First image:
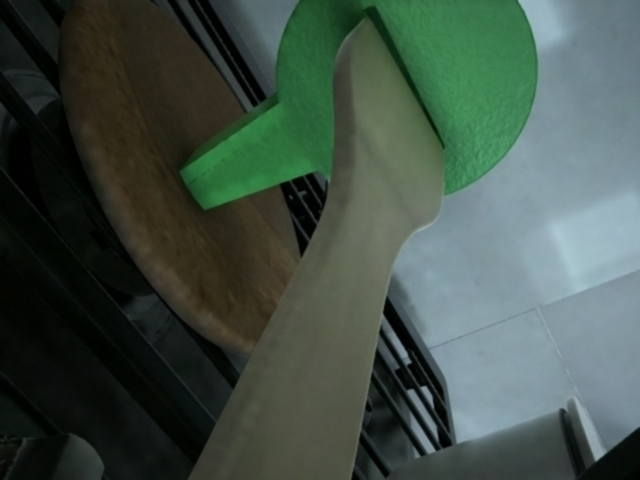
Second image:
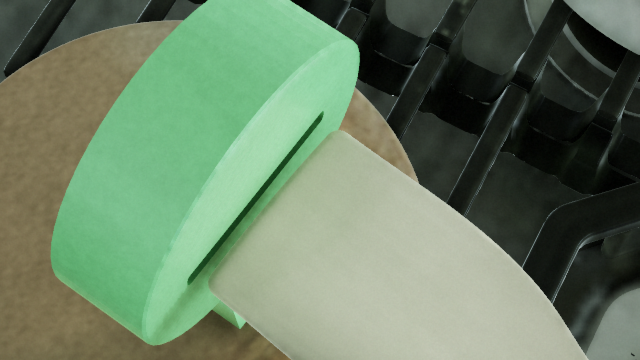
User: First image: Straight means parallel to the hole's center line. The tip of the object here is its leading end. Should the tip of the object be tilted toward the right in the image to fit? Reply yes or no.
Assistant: no

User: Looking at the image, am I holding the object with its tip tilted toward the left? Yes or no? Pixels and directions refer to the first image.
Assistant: No

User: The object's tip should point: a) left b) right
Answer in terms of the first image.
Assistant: a

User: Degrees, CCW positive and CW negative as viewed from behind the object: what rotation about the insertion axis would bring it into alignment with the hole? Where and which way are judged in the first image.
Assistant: -3°

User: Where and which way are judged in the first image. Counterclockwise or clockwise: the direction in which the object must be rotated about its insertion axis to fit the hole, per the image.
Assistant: clockwise

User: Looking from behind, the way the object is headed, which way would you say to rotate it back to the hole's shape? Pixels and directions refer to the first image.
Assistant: Clockwise.
